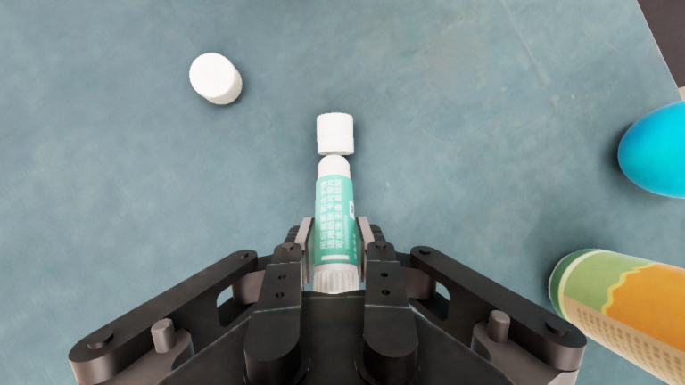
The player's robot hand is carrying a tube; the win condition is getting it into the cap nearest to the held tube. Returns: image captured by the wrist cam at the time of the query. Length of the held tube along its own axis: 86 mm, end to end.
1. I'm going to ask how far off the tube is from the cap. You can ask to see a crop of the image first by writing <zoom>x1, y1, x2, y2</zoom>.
<zoom>260, 130, 400, 270</zoom>
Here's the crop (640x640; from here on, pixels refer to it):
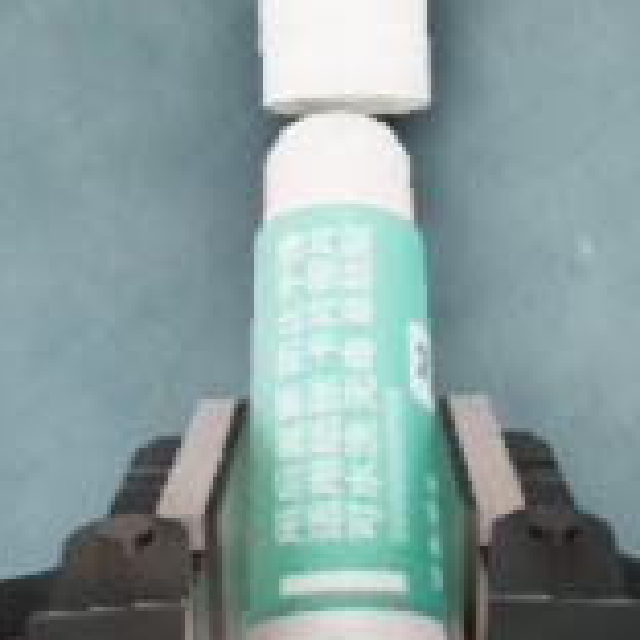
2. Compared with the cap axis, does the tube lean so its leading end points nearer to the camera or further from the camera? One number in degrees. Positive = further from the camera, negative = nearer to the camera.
+29.5
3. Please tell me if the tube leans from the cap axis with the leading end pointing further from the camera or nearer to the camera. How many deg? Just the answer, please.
Further, 29.5°
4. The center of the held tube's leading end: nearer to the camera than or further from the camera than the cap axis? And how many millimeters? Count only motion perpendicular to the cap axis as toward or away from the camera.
Hard to tell from this view: probably between 17.0 mm nearer and 3.0 mm further. A closer look or another angle would help.
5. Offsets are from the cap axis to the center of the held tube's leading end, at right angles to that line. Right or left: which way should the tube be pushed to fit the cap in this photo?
It should be pushed to the right.
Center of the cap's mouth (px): (346, 106)
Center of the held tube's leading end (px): (337, 149)
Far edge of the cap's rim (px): (346, 115)
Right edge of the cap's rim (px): (418, 105)
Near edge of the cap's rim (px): (346, 97)
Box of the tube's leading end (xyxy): [276, 112, 399, 182]
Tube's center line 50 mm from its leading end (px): (343, 463)
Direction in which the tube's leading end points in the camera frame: [-0.03, -0.88, 0.47]
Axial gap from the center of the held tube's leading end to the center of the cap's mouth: 6.6 mm
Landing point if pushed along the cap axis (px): (336, 105)
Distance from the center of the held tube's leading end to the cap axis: 2.5 mm
